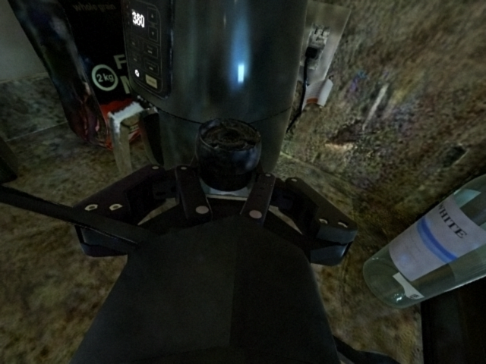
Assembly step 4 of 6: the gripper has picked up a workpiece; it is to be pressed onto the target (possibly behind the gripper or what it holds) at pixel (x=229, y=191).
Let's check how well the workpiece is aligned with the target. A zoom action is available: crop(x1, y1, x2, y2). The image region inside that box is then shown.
crop(150, 100, 300, 250)
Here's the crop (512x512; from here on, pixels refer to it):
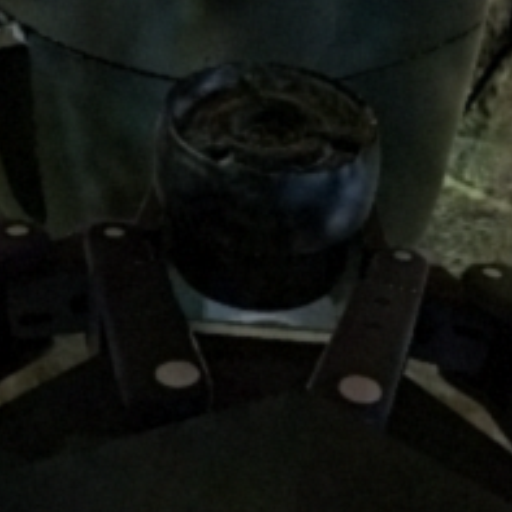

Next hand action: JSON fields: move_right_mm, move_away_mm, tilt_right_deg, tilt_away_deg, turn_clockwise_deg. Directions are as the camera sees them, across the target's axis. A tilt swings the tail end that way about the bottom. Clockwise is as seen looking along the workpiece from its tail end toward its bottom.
{"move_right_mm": 5.2, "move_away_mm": 5.8, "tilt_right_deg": 1, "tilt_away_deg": 0, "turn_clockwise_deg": 0}

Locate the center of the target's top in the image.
[270, 312]

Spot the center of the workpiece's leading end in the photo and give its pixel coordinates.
[259, 251]

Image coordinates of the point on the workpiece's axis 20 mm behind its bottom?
[265, 191]

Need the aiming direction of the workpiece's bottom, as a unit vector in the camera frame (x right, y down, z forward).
[-0.13, 0.71, 0.69]

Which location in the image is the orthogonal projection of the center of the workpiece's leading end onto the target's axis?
[280, 239]

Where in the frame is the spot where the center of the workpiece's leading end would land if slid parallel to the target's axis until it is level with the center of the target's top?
[251, 324]

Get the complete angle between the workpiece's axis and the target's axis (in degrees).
0.8
